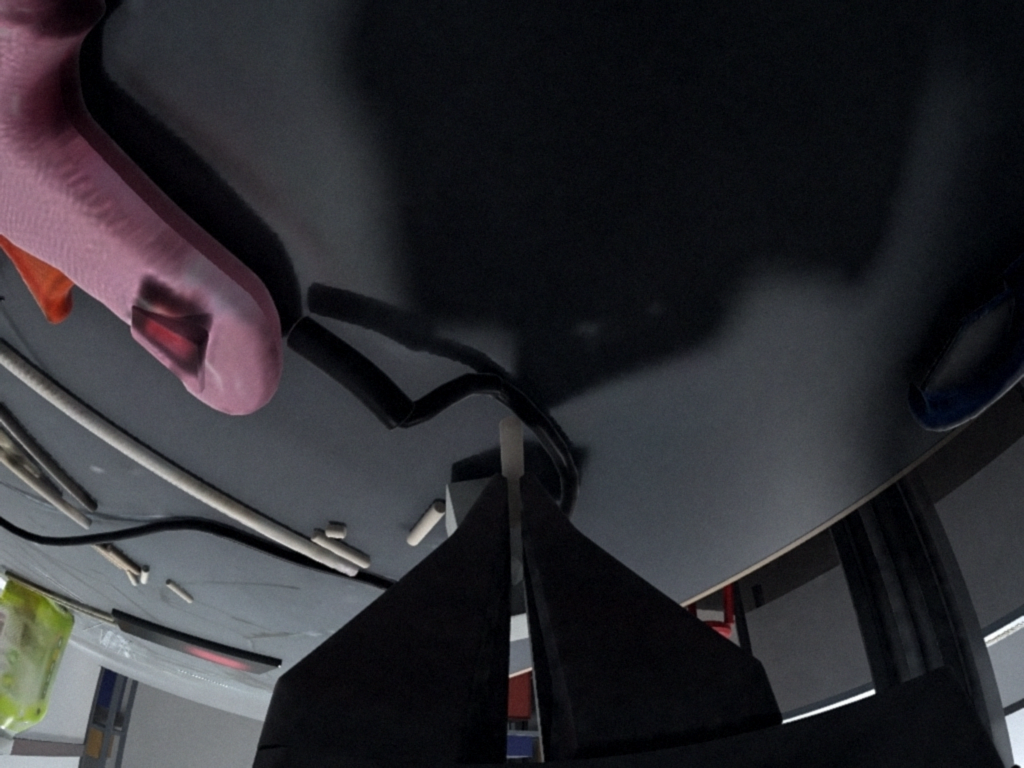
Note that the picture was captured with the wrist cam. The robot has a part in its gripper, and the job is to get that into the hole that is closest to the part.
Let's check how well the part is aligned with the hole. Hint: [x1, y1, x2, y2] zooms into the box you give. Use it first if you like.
[370, 400, 600, 630]
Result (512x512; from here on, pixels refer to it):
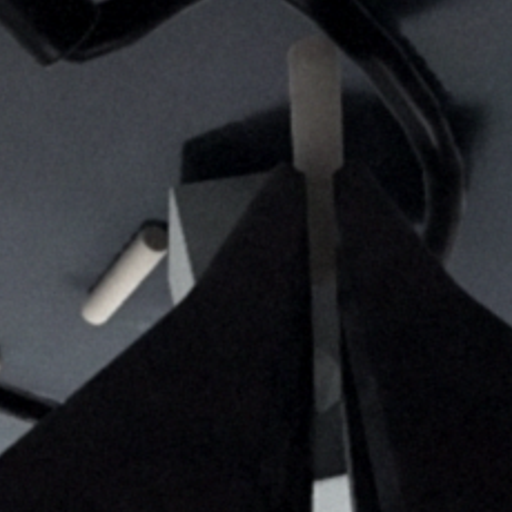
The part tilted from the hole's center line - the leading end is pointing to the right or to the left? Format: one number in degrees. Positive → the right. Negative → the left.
12
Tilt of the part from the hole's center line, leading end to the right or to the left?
right
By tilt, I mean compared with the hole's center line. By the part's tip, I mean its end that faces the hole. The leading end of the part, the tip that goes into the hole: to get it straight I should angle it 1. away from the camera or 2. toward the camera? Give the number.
1
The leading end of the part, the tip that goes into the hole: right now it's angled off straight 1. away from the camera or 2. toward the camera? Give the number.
2
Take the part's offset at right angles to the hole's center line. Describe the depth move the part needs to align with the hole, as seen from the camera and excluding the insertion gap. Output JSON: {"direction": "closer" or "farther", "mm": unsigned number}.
{"direction": "closer", "mm": 3.5}
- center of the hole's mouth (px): (302, 379)
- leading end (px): (323, 274)
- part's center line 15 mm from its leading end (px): (318, 161)
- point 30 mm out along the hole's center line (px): (336, 255)
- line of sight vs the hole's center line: 24°
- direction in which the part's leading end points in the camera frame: [0.04, 0.88, 0.47]
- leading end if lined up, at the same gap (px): (323, 305)
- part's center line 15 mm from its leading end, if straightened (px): (342, 197)
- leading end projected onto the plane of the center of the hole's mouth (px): (303, 352)
